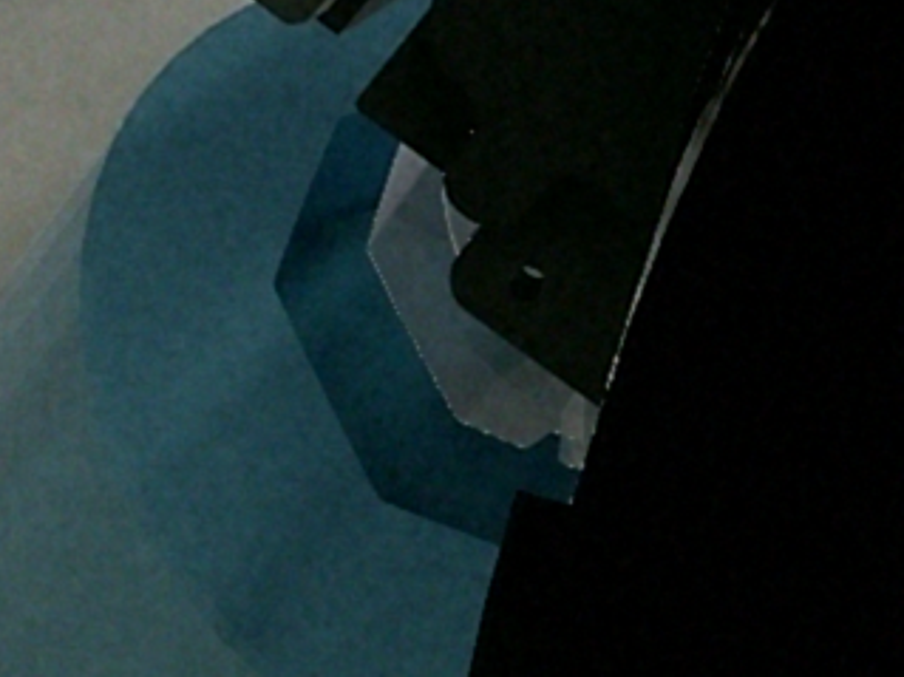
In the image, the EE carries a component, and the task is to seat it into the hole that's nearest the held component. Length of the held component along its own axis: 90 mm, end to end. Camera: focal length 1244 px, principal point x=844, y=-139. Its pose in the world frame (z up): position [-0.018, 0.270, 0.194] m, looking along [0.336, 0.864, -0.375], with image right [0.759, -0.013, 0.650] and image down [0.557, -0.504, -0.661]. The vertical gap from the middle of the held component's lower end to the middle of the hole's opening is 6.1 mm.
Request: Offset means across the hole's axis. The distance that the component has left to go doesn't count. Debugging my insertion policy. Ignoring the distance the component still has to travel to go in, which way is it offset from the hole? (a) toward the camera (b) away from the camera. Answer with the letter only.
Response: b

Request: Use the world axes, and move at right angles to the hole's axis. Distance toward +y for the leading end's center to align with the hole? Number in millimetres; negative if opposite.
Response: -3.4

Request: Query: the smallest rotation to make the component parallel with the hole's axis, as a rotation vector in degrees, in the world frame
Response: [-1, 1, 0]

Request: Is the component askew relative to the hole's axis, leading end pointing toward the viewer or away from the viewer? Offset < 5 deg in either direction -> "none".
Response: none

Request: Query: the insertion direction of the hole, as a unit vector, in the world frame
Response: [0.00, 0.00, -1.00]
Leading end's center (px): x=573, y=264
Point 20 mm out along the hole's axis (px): x=611, y=223
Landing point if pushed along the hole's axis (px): x=550, y=285
